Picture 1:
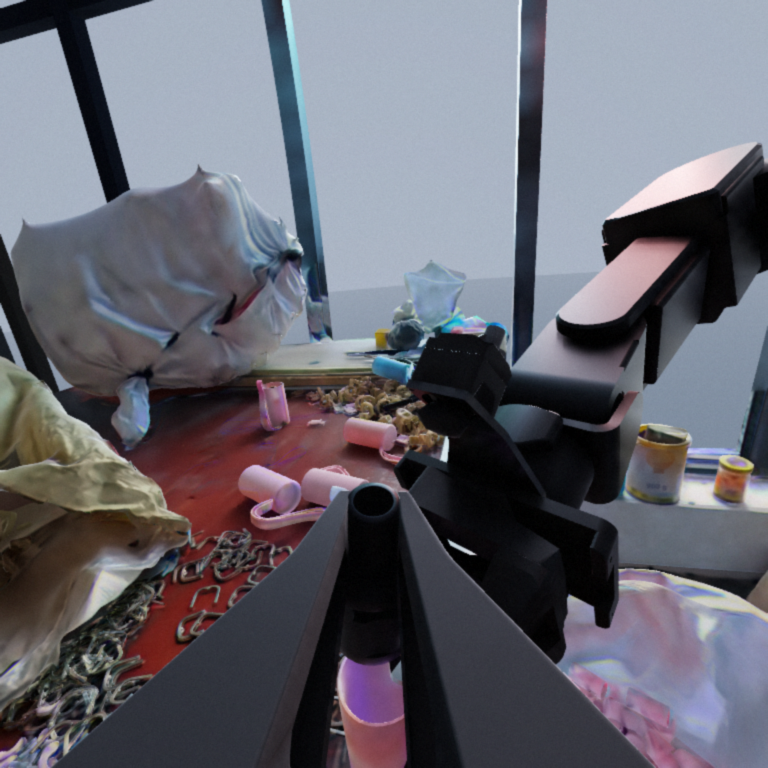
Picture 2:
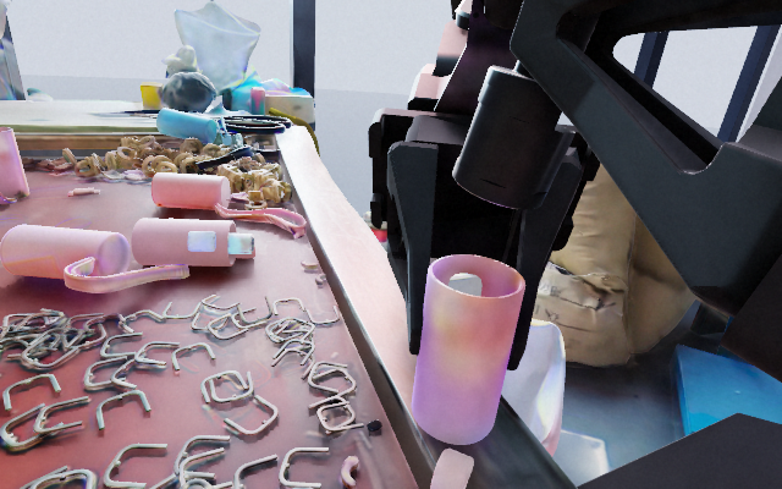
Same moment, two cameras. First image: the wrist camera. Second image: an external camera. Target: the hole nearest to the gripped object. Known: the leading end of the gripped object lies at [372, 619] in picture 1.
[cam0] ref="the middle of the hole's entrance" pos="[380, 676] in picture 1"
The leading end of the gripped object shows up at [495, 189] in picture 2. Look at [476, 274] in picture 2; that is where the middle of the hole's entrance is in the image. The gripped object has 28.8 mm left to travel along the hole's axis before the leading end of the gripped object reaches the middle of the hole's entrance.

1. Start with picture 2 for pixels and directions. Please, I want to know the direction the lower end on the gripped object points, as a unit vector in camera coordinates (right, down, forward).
[-0.26, 0.85, 0.46]

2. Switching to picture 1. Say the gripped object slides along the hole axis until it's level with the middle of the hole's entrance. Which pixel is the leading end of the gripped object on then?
[380, 681]

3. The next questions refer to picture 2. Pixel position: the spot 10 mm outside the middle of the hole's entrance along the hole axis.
[481, 246]

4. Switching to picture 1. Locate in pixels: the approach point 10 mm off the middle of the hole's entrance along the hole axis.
[377, 656]

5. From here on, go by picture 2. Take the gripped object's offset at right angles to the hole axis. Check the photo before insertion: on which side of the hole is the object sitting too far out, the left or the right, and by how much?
The right, 1 mm

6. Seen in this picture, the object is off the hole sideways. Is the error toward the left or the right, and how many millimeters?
Toward the right, 1 mm

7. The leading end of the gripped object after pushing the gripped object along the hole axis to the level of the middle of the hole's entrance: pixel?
[480, 276]

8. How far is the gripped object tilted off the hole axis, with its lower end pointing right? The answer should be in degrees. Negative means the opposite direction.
-11.5

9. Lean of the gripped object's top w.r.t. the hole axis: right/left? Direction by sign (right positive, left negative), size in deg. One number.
11.5

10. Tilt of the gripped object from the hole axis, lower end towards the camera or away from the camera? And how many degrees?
Away, 2.1 degrees

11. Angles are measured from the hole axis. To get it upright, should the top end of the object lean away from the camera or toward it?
away

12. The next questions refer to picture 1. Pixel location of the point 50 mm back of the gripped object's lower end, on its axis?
[373, 508]

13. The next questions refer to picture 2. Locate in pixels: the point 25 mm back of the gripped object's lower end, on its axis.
[530, 104]

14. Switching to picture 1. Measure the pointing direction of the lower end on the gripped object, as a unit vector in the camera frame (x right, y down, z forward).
[-0.02, 0.88, 0.48]

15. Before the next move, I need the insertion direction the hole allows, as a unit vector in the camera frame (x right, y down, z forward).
[0.08, 0.94, 0.32]
